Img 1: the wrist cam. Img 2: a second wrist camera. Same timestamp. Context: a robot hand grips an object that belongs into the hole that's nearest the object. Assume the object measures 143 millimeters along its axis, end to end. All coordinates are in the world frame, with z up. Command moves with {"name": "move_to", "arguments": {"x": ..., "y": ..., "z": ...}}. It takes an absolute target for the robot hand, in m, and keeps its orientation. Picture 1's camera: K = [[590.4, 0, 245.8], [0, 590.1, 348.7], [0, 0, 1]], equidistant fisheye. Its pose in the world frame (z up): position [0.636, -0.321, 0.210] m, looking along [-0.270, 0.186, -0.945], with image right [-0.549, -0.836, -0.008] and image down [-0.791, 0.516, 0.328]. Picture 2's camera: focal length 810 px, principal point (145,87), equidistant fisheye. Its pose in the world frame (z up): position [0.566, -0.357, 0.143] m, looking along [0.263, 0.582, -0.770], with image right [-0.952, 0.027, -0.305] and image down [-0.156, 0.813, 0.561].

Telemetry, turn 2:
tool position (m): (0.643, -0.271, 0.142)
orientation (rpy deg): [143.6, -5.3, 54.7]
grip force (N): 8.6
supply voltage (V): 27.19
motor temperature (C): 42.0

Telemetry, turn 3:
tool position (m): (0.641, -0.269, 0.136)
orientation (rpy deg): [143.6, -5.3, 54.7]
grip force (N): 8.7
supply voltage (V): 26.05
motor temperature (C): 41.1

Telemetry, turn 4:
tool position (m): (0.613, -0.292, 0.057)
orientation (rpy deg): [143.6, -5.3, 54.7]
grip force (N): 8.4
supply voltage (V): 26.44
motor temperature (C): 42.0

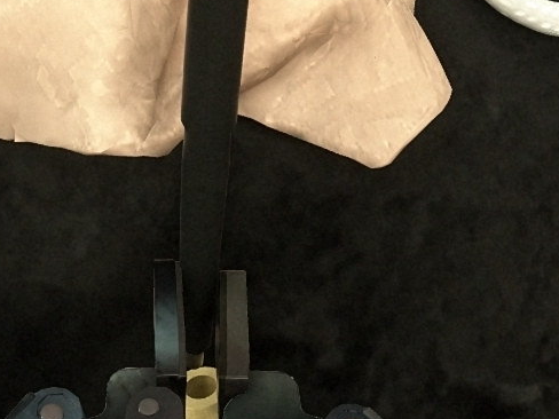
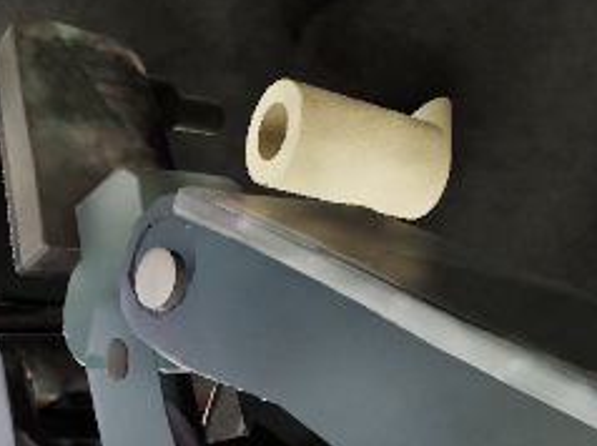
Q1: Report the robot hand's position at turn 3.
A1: (0.641, -0.269, 0.136)
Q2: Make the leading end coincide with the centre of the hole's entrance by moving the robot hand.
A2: {"name": "move_to", "arguments": {"x": 0.603, "y": -0.287, "z": 0.052}}
